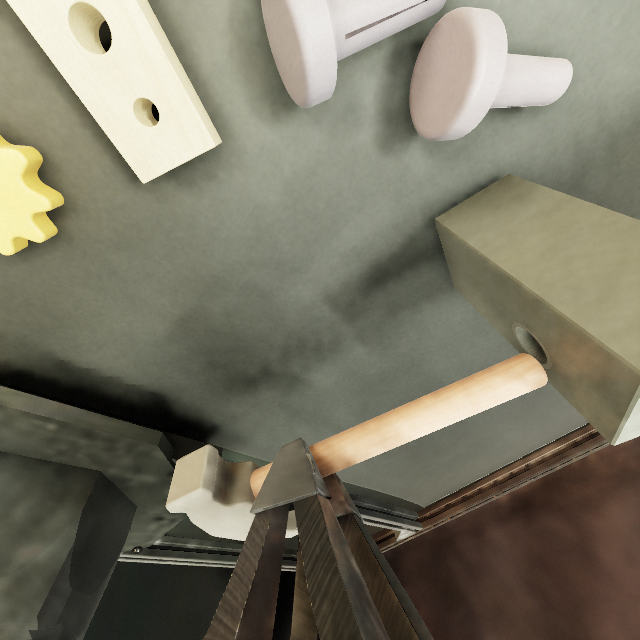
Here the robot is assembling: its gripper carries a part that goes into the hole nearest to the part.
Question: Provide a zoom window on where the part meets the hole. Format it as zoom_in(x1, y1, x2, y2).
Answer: zoom_in(390, 240, 620, 470)
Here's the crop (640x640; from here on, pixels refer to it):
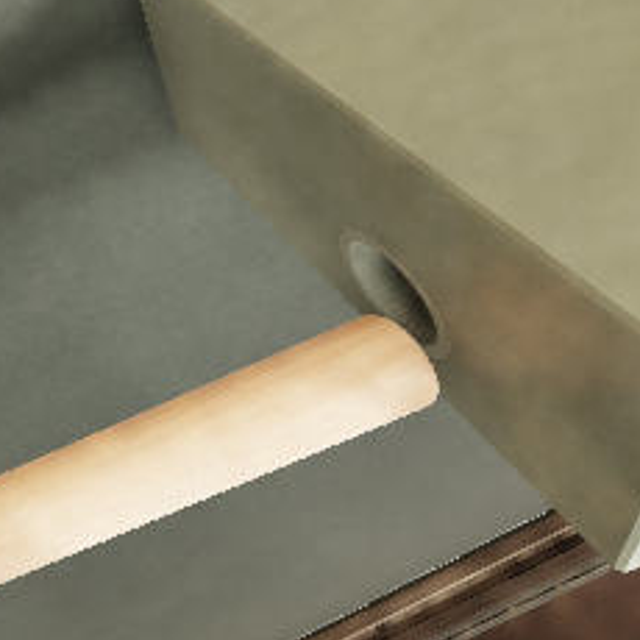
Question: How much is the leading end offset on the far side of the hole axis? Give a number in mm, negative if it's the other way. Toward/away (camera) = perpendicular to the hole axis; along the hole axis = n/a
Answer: -4.9
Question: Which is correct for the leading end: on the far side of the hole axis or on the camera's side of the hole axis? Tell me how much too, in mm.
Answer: 4.9 mm to the camera's side
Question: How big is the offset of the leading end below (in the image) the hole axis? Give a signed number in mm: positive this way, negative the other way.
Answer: 8.2
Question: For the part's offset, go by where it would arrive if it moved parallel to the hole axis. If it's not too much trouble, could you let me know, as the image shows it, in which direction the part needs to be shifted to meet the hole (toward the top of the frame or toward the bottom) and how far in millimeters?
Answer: Toward the top of the frame, 8.2 mm
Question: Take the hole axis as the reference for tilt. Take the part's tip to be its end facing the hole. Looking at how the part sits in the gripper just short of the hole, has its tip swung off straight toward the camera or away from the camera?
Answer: Its tip has swung 4.1° away from the camera.
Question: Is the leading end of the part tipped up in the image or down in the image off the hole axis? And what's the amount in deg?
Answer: 1.5° down
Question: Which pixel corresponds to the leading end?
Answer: (406, 354)
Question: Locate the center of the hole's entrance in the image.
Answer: (390, 293)
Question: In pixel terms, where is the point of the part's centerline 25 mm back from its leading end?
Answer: (233, 428)
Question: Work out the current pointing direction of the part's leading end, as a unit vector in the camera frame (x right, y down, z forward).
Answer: [0.88, -0.45, -0.15]
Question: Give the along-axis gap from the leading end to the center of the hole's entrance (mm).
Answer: 5.0
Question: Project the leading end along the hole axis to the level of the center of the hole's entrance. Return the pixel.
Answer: (442, 338)
